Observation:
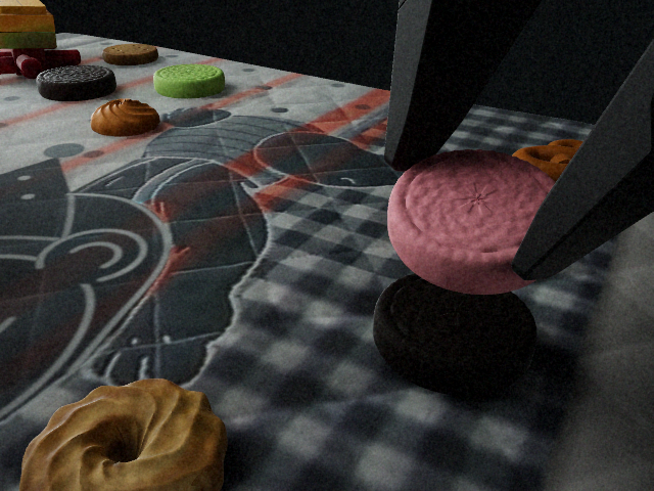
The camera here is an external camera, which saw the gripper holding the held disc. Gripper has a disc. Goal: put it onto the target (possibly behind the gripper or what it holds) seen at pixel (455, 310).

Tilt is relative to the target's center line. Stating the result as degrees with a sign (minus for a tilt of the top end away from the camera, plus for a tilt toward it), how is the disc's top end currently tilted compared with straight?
+15.5°
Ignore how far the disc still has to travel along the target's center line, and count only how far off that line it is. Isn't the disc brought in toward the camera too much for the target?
Yes
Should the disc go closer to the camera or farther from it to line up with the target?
Farther
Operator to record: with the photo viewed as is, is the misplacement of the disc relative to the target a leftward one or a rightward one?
Rightward
